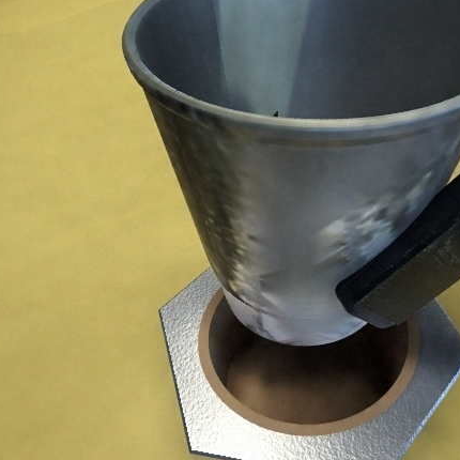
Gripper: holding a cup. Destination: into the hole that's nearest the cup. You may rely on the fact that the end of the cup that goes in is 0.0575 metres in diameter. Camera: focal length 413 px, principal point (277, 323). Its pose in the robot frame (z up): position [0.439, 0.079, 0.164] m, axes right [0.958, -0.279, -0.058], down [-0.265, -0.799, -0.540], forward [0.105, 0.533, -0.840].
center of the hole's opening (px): (306, 329)
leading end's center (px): (303, 282)
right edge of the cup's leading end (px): (381, 284)
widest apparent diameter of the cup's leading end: 155 px
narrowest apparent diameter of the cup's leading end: 118 px
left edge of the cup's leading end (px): (226, 281)
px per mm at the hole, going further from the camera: 2.8
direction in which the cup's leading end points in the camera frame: [0.01, 0.56, 0.83]
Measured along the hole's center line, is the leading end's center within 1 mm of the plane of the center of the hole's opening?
no
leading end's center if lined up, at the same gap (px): (307, 318)
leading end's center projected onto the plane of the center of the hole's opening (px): (303, 295)
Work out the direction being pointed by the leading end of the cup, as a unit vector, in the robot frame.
[-0.05, 0.00, -1.00]
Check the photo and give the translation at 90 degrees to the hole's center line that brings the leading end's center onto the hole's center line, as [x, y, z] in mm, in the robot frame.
[-3.1, -13.0, 0.0]
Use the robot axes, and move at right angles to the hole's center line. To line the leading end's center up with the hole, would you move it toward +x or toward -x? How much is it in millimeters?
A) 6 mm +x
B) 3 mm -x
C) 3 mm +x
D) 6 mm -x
B
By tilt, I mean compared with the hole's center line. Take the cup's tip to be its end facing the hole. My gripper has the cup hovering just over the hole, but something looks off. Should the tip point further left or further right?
Further right.
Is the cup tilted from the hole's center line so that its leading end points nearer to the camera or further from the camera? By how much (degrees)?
nearer, 1°
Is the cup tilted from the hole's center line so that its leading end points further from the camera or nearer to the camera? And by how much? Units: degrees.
nearer, 1°
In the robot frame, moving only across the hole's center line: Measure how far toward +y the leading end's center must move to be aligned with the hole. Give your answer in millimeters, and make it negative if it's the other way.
-13
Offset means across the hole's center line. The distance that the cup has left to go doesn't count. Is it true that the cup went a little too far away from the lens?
Yes
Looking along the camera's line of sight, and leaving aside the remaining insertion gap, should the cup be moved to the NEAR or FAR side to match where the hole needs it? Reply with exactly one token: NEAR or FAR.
NEAR
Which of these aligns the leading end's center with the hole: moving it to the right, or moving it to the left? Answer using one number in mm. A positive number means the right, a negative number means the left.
+1
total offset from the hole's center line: 13 mm
